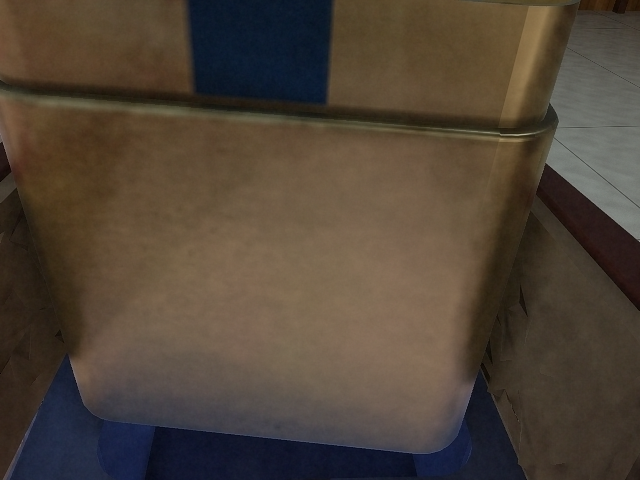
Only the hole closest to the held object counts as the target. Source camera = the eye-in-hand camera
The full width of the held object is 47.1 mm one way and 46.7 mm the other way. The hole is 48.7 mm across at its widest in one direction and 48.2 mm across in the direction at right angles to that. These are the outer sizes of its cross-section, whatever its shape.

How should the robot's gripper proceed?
Twist the held object 8° counterclockwise, as seen from its tail end. Then slide it straight in.
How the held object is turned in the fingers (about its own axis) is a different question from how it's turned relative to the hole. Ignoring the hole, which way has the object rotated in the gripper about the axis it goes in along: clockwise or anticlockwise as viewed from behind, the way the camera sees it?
clockwise
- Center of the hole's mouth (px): [287, 338]
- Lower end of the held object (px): [288, 304]
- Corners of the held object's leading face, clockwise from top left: [179, 207], [434, 230], [465, 461], [65, 418]
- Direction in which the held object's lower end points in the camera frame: [-0.05, 0.81, 0.59]
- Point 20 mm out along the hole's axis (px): [291, 233]
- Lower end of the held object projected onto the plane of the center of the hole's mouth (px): [287, 338]
